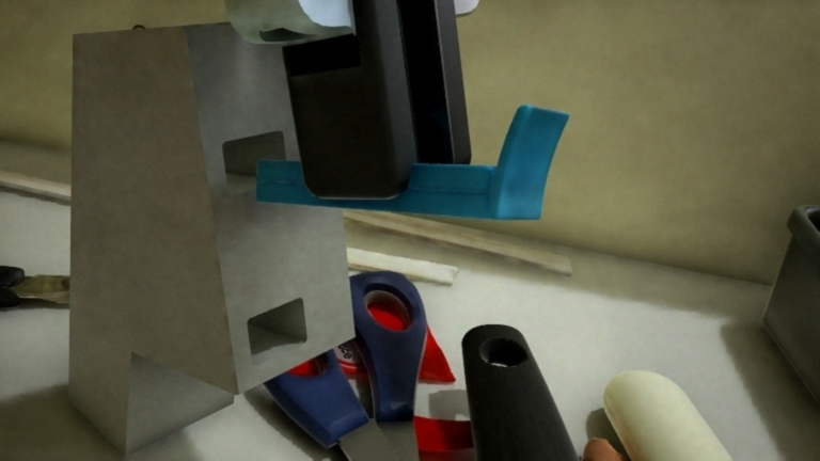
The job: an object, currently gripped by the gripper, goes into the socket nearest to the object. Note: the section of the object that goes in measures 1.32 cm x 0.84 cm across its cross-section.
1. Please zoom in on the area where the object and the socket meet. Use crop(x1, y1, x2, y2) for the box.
crop(100, 0, 440, 340)
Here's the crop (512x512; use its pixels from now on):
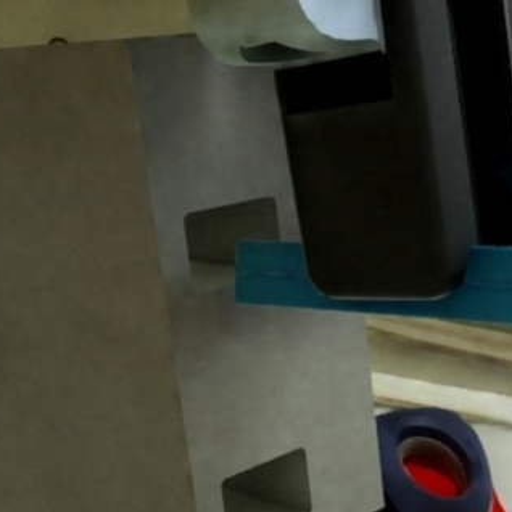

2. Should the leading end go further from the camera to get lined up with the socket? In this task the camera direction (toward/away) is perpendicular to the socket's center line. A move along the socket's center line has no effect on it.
No

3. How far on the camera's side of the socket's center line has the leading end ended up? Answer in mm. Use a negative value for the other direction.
-1

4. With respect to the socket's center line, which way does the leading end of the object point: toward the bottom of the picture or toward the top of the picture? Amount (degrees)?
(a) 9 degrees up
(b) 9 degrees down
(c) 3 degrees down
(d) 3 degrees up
c

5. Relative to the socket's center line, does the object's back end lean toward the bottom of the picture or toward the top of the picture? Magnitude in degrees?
3 degrees up

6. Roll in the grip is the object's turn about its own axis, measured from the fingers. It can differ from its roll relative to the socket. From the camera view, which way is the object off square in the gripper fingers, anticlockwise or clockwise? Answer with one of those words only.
clockwise

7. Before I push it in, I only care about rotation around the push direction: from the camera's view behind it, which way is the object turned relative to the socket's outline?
Clockwise
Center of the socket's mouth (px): (235, 244)
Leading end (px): (272, 273)
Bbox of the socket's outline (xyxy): [182, 194, 284, 295]
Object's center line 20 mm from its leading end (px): (379, 277)
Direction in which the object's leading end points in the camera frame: [-0.76, -0.06, 0.64]
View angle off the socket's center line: 39 degrees
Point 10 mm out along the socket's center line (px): (284, 249)
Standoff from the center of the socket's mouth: 6 mm
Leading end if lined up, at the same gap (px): (266, 247)
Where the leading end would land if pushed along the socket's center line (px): (241, 269)
